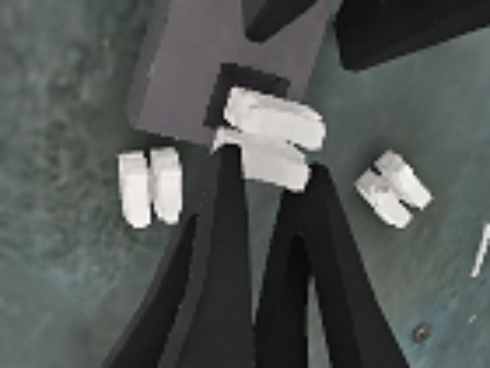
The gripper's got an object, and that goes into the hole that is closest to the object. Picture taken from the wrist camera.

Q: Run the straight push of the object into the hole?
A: No. Move the object 6.8 mm to the right and 0.9 mm toward the bottom of the picture. Then guide it straight in.
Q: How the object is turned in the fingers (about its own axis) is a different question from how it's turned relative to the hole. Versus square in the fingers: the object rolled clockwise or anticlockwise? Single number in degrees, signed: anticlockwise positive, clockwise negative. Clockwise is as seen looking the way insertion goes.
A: -0.4
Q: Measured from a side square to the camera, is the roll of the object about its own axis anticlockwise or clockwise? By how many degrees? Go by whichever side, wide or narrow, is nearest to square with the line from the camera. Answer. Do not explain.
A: Anticlockwise, 27.1°
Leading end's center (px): (258, 130)
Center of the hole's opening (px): (247, 102)
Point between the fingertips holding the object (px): (264, 161)
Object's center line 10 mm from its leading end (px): (273, 145)
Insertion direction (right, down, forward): [-0.20, -0.23, 0.95]
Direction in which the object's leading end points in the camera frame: [-0.19, -0.25, 0.95]
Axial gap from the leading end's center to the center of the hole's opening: 28.8 mm
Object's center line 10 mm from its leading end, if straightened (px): (274, 144)
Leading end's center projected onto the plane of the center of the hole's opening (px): (223, 100)
